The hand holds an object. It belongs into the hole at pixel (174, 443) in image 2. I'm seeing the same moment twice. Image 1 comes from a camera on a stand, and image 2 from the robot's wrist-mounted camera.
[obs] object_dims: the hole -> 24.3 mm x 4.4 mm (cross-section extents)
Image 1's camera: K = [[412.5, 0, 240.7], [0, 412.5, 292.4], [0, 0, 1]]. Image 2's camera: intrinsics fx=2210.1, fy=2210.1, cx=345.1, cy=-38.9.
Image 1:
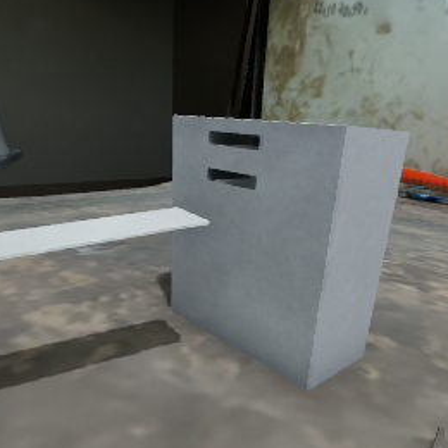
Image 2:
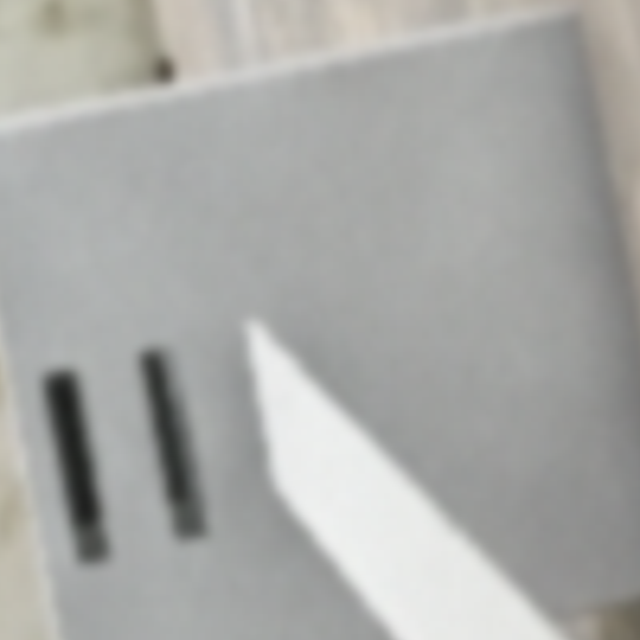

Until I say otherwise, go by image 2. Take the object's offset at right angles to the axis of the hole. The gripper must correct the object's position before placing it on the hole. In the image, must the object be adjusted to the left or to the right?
To the left
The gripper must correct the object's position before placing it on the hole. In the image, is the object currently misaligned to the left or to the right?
To the right
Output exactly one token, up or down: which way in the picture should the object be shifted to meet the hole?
down
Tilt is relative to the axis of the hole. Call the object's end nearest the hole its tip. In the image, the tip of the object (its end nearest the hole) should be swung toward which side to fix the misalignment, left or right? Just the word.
right
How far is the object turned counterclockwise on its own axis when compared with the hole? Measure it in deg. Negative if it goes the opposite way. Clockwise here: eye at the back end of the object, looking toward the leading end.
0
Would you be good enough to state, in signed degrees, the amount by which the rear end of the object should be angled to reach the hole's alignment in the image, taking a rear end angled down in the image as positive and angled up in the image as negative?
-9°
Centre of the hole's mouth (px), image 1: (230, 178)
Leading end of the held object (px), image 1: (192, 215)
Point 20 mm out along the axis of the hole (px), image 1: (183, 180)
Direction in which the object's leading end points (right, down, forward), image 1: [0.82, -0.24, 0.51]
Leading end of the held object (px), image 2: (265, 404)
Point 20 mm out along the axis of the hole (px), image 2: (193, 472)
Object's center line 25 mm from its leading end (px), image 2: (327, 473)
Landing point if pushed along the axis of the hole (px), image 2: (240, 379)
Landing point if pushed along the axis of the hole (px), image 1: (240, 209)
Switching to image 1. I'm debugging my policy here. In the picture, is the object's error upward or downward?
Downward
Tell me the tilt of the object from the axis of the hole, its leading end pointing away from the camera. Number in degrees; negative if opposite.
-11
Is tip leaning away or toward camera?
toward
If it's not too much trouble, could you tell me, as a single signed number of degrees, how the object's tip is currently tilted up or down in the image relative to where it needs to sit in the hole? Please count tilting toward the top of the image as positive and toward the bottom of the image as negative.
+3°
